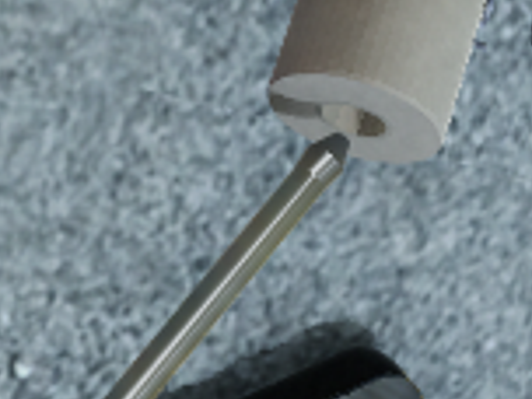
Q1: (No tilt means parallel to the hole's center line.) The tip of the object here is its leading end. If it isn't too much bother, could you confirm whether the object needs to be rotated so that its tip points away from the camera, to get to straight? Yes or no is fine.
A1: No

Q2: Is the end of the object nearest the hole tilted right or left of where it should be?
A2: right

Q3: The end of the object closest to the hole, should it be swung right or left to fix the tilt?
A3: It should be swung left.
